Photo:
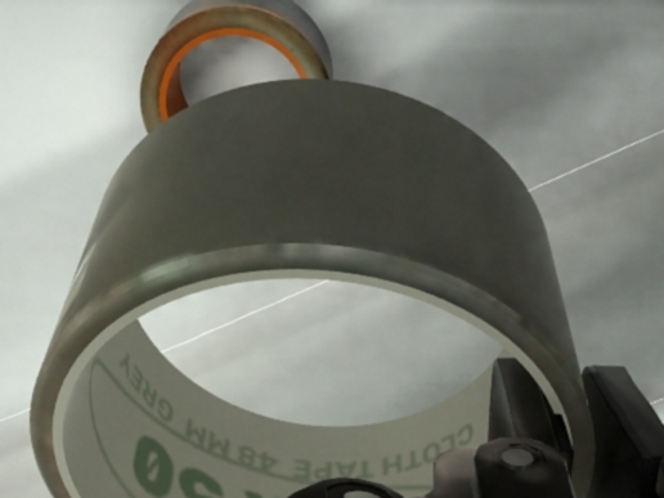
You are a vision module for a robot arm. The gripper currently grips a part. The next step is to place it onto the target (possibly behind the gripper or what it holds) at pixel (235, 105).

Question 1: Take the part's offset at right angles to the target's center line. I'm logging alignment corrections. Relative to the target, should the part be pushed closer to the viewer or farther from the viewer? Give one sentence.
It should be pushed closer to the viewer.

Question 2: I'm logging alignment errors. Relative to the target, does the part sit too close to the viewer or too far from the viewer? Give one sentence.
It sits too far from the viewer.

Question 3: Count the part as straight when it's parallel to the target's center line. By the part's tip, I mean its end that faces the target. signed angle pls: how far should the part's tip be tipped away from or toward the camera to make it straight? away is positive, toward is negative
+9°

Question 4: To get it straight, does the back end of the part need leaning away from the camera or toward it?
Toward the camera

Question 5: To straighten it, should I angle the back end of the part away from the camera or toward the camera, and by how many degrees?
Toward the camera, 9 degrees

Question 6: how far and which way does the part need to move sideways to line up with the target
25.0 mm left
